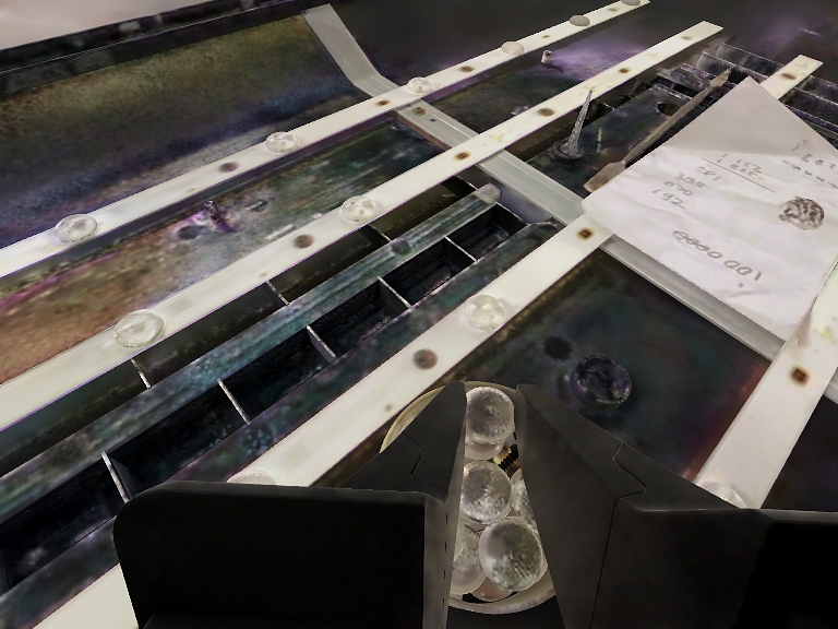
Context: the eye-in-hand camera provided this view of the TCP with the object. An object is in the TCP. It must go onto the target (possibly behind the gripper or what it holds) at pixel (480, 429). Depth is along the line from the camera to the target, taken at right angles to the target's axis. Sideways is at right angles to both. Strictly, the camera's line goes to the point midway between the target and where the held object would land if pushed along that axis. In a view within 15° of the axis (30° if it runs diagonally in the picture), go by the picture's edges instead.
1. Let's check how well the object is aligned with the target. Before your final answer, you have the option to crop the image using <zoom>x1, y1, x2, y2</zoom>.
<zoom>420, 380, 530, 490</zoom>
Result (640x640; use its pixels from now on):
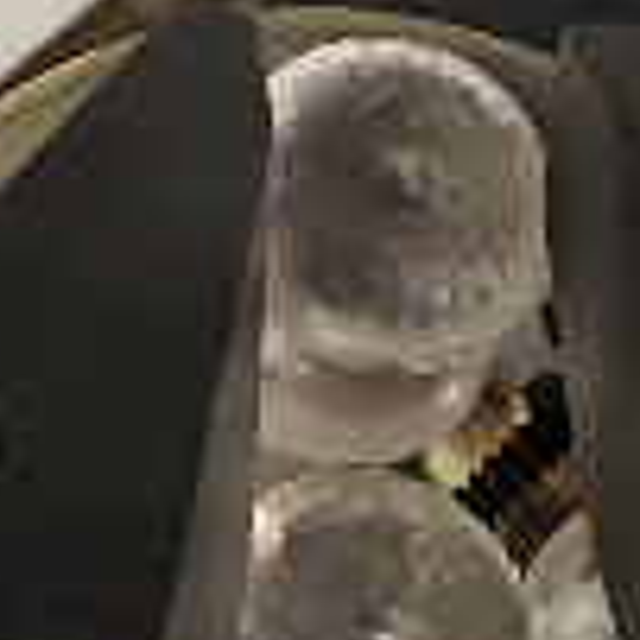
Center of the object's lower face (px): (385, 207)
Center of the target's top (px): (348, 287)
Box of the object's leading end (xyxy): [215, 45, 555, 380]
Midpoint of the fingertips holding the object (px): (379, 127)
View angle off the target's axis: 23 degrees
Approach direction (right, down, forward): [-0.04, 0.58, 0.81]
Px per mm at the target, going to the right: 20.6
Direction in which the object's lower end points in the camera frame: [0.01, 0.50, 0.86]
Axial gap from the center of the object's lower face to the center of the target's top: 10 mm
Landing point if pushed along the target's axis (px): (350, 286)
